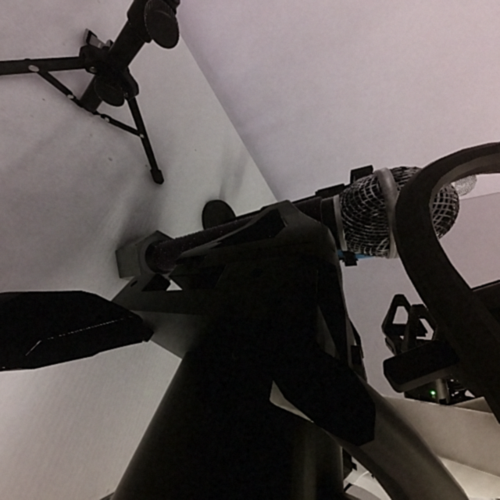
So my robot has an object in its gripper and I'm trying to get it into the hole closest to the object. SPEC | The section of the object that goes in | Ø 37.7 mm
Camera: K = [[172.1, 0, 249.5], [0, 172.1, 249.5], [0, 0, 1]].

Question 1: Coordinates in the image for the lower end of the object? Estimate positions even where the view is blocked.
(166, 256)
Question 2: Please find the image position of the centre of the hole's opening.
(162, 257)
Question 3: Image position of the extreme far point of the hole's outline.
(177, 254)
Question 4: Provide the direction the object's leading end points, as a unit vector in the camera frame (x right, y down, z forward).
[-0.85, 0.13, 0.51]
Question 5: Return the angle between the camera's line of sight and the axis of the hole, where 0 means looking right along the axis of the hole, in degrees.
33.3°
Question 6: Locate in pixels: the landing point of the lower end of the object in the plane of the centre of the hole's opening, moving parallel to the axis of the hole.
(165, 256)
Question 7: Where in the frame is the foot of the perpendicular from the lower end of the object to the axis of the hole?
(164, 256)
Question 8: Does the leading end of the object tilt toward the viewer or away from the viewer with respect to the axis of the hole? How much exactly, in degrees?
Away, 1.1°
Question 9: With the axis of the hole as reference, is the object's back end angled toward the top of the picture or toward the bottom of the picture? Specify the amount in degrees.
Down, 0.5°
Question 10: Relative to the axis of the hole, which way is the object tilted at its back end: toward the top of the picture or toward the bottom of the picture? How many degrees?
Down, 0.5°
